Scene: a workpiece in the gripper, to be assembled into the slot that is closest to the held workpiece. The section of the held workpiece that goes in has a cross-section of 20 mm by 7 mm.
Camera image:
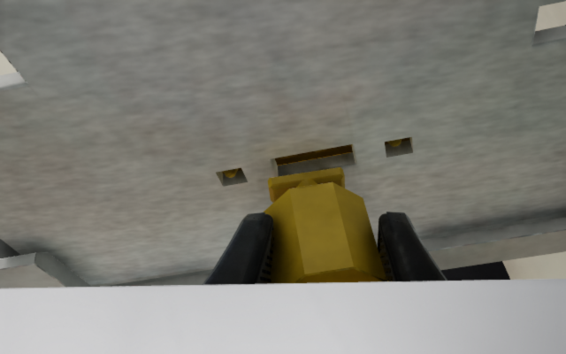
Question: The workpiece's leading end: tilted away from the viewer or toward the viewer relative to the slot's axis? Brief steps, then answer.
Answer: If it were straight, the workpiece would be seen about 56° from end-on
It's seen about 47° from end-on
Its back end leans 56 - 47 = 9° toward the viewer, so its leading end points away from the viewer
Answer: Away

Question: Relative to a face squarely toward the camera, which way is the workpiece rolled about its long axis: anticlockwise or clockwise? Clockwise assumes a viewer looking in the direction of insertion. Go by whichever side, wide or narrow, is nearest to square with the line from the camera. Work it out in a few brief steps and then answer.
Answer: Across its leading end, its midline runs from (268, 184) to (342, 173)
Square to the camera, that would run from (268, 186) to (342, 171)
So it's rolled about 5° clockwise
Answer: Clockwise

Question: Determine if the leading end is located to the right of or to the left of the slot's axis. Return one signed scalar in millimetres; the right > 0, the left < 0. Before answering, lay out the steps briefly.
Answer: Leading end at (305, 179), slot at (313, 162)
Gap along the axis ≈ 4.9 mm
Pushed straight in, it lands at (303, 164)
Its miss has a component of 10.2 px to the left
Scale that way ≈ 3.7 px/mm
Offset = 10.2 / 3.7 = 2.8 mm
Answer: -2.8

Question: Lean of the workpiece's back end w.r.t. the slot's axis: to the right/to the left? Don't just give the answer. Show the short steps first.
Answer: Leading end at (305, 179)
30 mm back along its center line: (324, 271)
If it were straight, that would be at (316, 282)
The difference has a component of 9.6 px to the right
At about 4.25 px/mm, that's 9.6 / 4.25 = 2.3 mm
Its back end leans asin(2.3 / 30) = 4° that way, so its leading end points to the left
Answer: Right

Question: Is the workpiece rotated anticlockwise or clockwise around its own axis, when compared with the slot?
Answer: Clockwise

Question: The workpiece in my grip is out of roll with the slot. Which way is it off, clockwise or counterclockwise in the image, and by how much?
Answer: Clockwise, by 8°.
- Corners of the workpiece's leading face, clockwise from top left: (266, 175), (342, 164), (342, 182), (269, 193)
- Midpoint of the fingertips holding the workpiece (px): (325, 245)
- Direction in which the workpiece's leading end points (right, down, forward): [-0.12, -0.72, 0.69]
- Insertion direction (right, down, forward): [-0.07, -0.82, 0.57]
